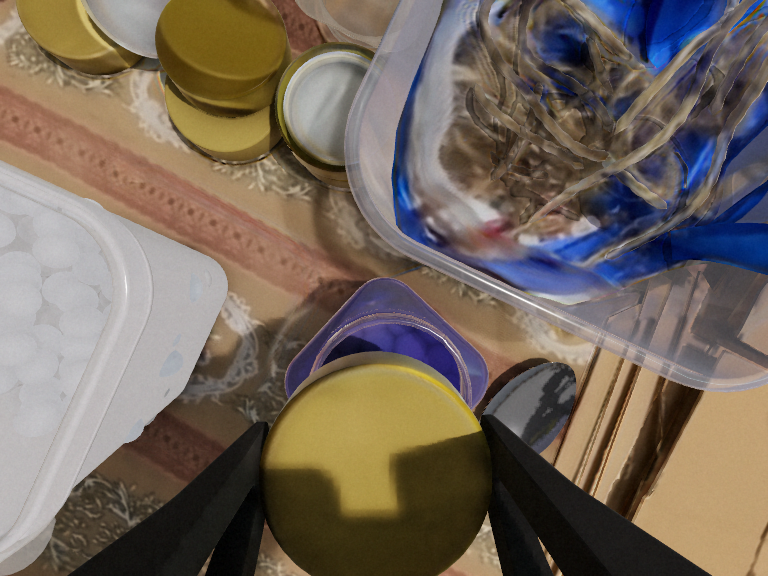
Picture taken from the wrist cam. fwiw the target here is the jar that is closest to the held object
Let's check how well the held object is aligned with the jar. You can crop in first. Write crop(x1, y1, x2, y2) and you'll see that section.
crop(190, 126, 640, 576)
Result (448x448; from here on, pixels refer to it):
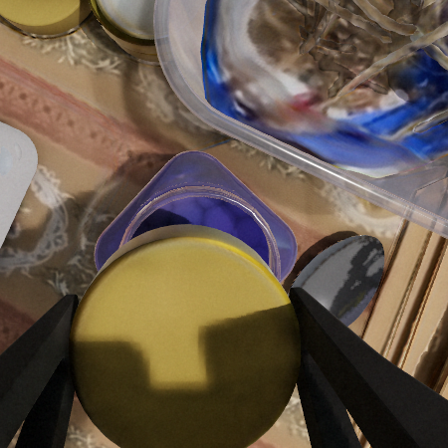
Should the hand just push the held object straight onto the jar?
No. Move the held object 5.2 mm right and 10.0 mm to the near side. Then push it straight on.
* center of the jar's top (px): (199, 273)
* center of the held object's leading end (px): (185, 324)
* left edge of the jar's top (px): (116, 279)
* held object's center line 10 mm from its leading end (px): (185, 342)
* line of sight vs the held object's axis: 25.2°
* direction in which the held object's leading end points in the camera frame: [-0.02, -0.04, 1.00]
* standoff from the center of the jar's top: 13.4 mm
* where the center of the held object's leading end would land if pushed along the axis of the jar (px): (185, 305)
